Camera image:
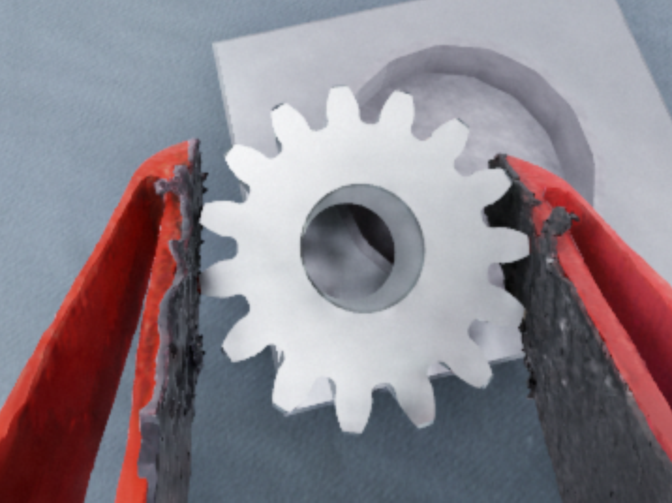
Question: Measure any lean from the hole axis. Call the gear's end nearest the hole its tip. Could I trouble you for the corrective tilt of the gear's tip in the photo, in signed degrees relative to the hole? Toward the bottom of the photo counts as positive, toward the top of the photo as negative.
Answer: +6°
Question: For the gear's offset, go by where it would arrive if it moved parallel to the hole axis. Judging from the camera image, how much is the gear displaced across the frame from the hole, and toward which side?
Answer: 22.8 mm toward the left
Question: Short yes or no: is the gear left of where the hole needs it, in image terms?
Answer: Yes
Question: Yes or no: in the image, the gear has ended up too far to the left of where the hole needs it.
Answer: Yes
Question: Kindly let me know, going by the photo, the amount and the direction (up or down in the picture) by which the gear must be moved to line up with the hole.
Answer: Up, 17.1 mm
